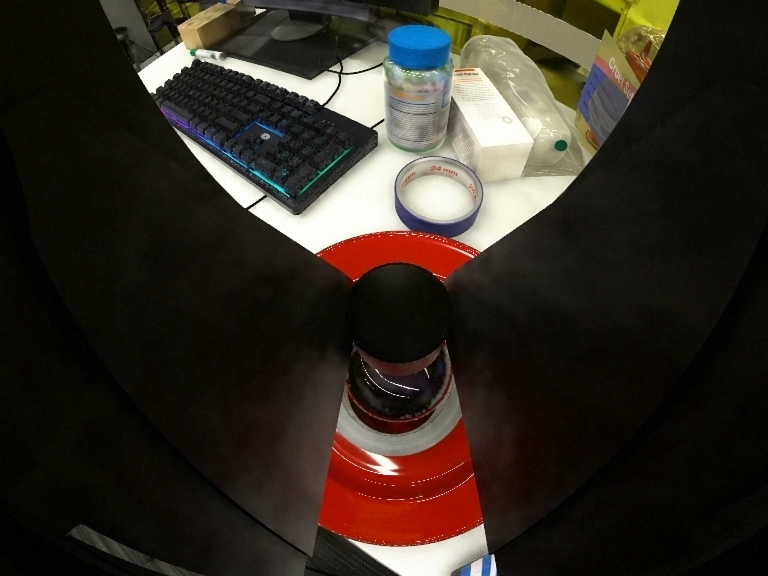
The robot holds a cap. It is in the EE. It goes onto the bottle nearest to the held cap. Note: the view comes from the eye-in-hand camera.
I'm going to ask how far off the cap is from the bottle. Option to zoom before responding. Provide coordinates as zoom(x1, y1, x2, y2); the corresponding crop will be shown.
zoom(300, 280, 460, 440)
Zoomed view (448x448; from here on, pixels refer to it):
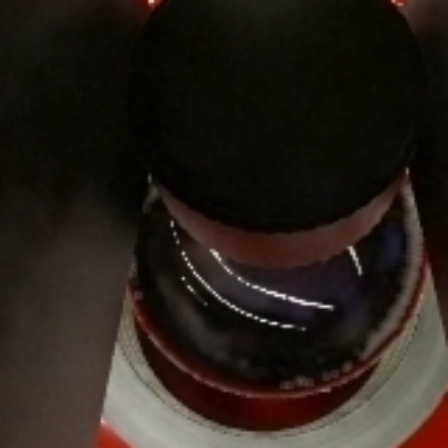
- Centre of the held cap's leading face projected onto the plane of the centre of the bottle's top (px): (274, 224)
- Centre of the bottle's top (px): (276, 206)
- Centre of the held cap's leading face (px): (278, 144)
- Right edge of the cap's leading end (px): (405, 141)
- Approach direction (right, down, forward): [0.03, 0.39, 0.92]
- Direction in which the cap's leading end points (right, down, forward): [0.04, 0.39, 0.92]
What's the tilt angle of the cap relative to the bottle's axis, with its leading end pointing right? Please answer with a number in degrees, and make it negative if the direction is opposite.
0.7
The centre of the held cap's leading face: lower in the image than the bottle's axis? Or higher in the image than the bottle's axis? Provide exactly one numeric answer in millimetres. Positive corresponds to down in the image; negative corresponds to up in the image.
2.7
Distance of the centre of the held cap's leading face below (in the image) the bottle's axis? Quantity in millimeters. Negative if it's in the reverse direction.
2.7
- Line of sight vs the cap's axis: 15.9°
